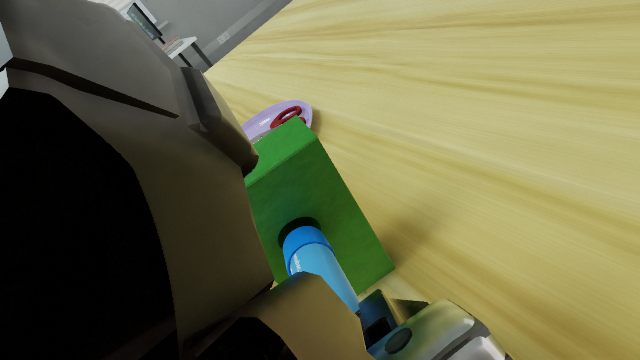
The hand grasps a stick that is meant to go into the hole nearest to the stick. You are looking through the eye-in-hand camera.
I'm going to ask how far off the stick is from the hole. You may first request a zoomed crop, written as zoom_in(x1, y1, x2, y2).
zoom_in(230, 170, 370, 310)
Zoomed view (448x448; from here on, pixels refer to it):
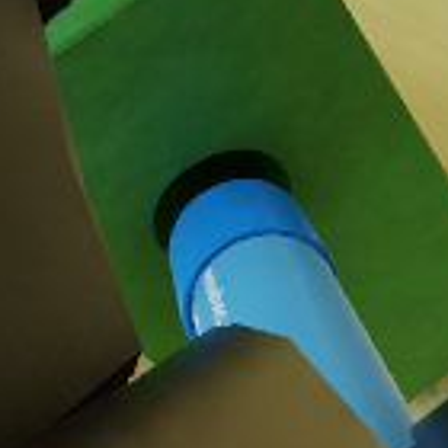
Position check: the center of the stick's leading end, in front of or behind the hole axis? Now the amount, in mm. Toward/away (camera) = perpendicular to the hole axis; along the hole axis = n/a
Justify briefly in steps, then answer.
Leading end at (238, 242), hole at (223, 208)
Gap along the axis ≈ 7.3 mm
Pushed straight in, it lands at (226, 217)
Its miss has a component of 9.1 px away from the viewer
Scale that way ≈ 3.62 px/mm
Offset = 9.1 / 3.62 = 2.5 mm
Answer: behind, 2.5 mm
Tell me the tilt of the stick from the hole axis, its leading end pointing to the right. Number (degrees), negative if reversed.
2
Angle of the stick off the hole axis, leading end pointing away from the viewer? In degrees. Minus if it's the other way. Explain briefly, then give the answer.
If it were straight, the stick would be seen about 48° from end-on
It's seen about 30° from end-on
Its tail end leans 48 - 30 = 18° toward the viewer, so its leading end points away from the viewer
Answer: 18
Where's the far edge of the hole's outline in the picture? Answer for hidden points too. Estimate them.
(244, 252)
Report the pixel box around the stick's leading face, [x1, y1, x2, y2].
[169, 177, 305, 305]
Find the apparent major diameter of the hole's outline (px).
148 px
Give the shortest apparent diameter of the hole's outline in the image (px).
101 px
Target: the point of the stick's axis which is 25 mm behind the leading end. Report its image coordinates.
(267, 314)
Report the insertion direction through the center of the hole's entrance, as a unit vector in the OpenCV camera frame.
[-0.37, -0.50, 0.78]
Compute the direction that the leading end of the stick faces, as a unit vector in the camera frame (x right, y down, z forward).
[-0.24, -0.25, 0.94]
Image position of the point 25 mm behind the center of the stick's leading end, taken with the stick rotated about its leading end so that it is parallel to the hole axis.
(287, 345)
